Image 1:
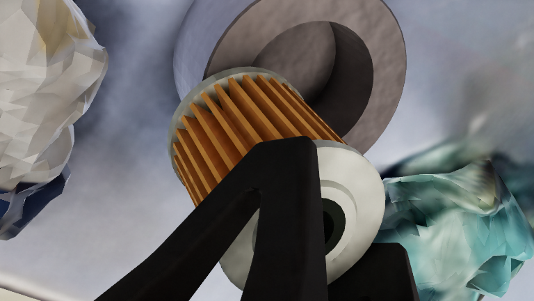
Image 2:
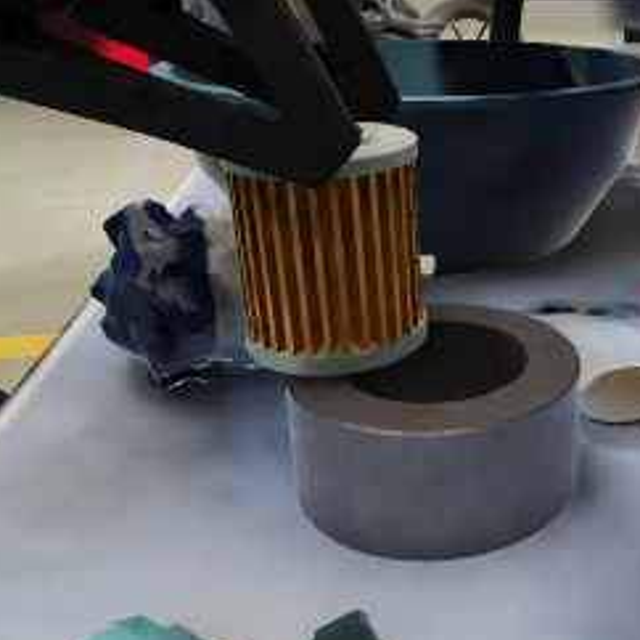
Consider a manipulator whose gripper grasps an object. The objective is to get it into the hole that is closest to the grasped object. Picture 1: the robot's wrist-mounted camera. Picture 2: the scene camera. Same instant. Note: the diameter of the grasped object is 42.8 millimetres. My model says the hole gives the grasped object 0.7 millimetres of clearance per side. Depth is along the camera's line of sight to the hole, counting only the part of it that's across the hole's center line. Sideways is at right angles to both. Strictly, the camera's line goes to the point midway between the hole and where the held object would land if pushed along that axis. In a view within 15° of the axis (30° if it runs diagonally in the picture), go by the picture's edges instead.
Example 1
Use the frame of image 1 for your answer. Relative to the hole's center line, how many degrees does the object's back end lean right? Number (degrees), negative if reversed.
-1
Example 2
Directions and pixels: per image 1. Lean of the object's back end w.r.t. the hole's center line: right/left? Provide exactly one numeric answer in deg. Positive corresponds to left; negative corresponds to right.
1
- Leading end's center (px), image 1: (238, 134)
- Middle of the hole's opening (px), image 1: (309, 92)
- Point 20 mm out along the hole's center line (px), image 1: (340, 120)
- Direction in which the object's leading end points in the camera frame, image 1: [-0.37, -0.48, 0.80]
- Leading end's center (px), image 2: (339, 334)
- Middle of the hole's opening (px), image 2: (435, 357)
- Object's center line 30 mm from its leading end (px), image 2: (327, 216)
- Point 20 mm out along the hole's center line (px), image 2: (432, 278)
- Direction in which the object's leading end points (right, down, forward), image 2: [0.00, 0.93, 0.38]
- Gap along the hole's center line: 2.1 mm
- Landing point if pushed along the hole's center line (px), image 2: (339, 342)
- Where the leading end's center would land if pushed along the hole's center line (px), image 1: (236, 131)
